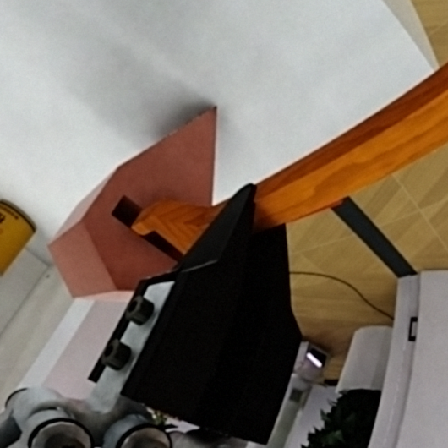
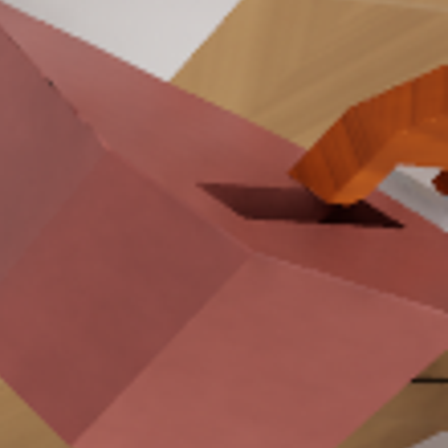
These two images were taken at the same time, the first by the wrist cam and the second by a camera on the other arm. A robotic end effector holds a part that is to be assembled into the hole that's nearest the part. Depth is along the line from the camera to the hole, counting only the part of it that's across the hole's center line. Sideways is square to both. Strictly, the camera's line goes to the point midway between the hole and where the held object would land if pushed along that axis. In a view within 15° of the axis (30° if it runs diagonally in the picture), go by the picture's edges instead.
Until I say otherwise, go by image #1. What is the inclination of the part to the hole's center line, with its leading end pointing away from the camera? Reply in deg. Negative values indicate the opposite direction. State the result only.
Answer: 1

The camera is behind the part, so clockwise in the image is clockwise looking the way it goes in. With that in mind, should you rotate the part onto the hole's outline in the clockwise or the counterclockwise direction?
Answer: Rotate it in the counterclockwise direction.

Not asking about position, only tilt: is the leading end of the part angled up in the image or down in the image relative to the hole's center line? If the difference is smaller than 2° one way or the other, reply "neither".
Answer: neither
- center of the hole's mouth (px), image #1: (151,229)
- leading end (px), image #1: (167,245)
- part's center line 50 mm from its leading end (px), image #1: (263,205)
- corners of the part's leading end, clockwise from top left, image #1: (141,211), (203,261), (193,278), (129,227)
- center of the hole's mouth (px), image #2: (299,205)
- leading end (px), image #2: (390,197)
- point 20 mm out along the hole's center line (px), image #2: (376,122)
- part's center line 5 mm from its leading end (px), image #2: (411,176)
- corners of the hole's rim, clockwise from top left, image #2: (191,181), (351,192), (410,229), (244,219)
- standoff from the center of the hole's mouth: 7.5 mm
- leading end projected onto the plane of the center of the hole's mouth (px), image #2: (360,227)
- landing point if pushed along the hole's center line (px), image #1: (157,249)
